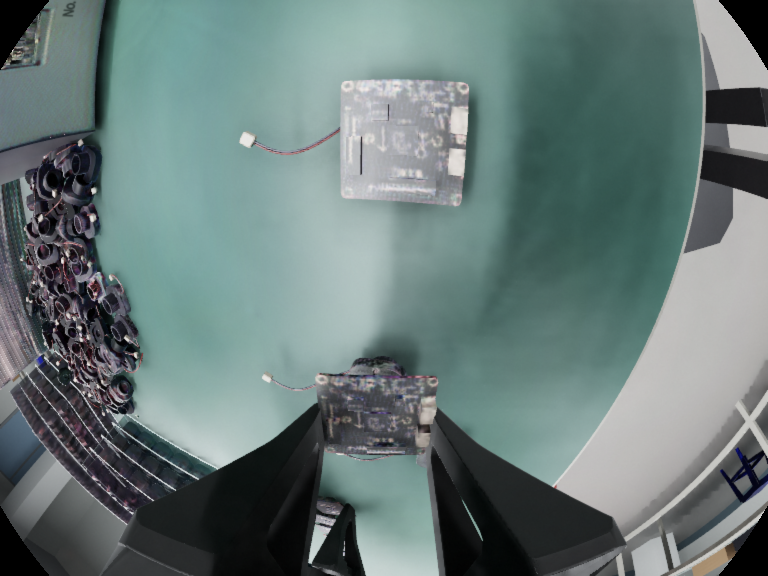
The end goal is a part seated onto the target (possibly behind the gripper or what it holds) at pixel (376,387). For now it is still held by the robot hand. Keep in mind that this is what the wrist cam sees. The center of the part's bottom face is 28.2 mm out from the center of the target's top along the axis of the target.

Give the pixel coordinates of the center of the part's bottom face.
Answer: (375, 417)
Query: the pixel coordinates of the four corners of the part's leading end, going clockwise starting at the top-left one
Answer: (315, 371), (437, 374), (424, 450), (325, 448)
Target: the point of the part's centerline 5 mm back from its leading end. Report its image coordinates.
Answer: (375, 427)
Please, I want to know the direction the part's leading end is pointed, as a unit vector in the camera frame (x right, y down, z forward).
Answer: [-0.01, -0.35, 0.94]
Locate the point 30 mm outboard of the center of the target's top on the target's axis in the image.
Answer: (359, 441)
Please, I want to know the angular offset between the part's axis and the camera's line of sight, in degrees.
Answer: 45 deg
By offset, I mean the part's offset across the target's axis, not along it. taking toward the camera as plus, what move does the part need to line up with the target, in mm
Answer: -14.9 mm
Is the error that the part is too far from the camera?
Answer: No
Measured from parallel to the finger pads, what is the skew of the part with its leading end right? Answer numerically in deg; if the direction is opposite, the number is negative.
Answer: 0
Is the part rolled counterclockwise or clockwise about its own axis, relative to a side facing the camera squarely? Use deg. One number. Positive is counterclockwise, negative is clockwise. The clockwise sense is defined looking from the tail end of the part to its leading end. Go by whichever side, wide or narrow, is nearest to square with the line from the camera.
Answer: -1
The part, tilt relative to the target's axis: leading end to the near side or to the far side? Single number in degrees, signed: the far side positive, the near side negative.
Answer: 8
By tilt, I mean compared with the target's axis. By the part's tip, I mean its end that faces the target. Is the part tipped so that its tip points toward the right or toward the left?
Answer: Its tip points toward the left.
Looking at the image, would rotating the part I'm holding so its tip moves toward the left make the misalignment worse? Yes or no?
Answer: Yes
